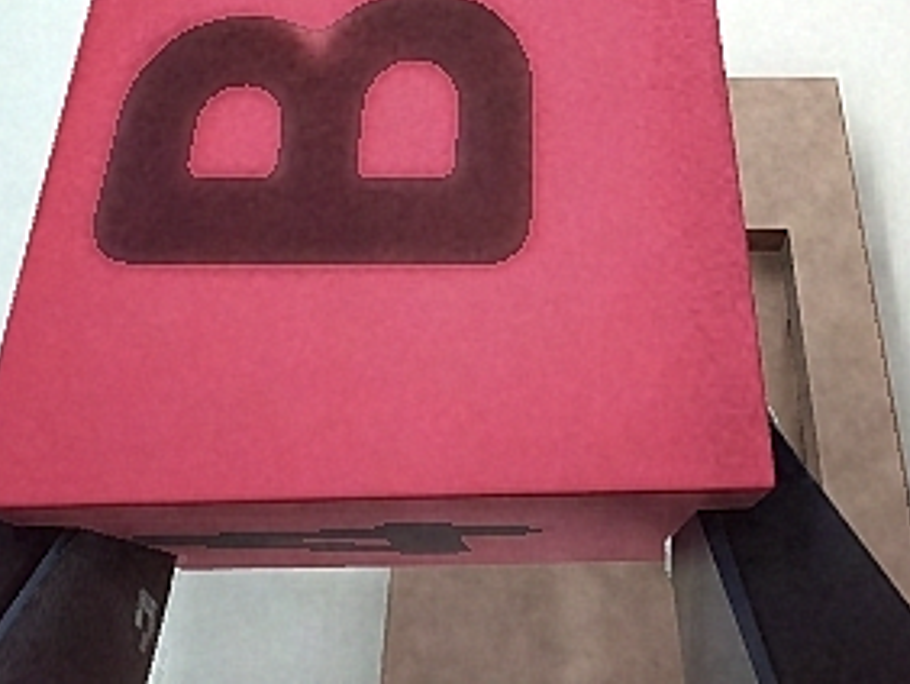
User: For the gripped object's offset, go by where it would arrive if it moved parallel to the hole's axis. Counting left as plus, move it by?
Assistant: -28 mm

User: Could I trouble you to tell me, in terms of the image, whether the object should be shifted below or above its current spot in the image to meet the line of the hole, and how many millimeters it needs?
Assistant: Above, 15 mm

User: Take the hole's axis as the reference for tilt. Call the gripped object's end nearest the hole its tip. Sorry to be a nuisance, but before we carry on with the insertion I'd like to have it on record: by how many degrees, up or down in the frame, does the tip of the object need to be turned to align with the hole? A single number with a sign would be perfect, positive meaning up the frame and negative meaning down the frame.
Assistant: -3.7°

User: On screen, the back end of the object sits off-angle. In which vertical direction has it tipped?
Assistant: Down

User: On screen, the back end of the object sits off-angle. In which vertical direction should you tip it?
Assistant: Up
